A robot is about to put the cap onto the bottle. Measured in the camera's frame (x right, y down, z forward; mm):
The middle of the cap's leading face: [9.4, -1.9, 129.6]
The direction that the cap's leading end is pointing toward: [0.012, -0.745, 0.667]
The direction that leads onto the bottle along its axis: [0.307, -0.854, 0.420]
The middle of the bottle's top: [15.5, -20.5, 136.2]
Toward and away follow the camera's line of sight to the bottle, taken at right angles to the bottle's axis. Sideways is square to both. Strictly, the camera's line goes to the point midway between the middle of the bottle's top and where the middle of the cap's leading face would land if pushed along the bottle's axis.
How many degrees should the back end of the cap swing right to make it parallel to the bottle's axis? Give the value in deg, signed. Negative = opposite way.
-15

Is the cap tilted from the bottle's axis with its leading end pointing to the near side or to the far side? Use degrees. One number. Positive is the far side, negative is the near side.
+18

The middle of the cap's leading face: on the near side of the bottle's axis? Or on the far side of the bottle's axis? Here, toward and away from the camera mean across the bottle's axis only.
Far side
